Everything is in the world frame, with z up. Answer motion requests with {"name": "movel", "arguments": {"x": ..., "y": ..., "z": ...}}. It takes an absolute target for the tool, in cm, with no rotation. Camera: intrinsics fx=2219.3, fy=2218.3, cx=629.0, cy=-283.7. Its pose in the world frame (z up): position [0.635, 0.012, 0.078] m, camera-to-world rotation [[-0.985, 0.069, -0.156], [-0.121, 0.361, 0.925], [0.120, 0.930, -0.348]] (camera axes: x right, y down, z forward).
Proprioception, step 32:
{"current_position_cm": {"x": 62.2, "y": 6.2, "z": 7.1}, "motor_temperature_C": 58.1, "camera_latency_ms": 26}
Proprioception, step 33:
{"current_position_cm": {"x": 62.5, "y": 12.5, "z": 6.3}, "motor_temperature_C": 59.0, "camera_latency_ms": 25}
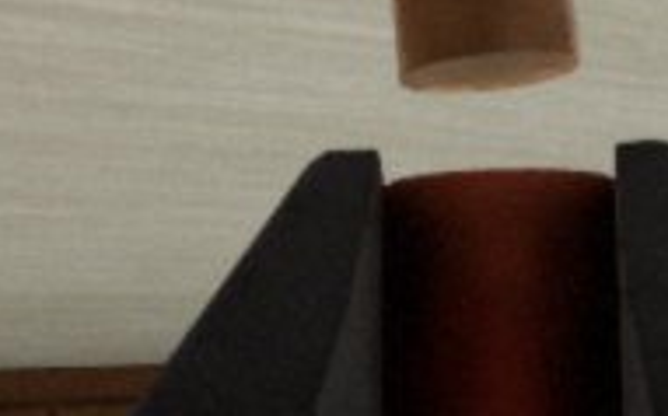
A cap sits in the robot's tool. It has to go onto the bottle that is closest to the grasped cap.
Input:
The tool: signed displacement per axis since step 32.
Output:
{"x": 0.3, "y": 6.3, "z": -0.8}

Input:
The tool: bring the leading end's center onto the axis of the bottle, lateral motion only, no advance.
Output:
{"name": "movel", "arguments": {"x": 62.5, "y": 12.5, "z": 6.3}}

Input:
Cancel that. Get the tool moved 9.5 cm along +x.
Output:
{"name": "movel", "arguments": {"x": 72.0, "y": 12.5, "z": 6.3}}
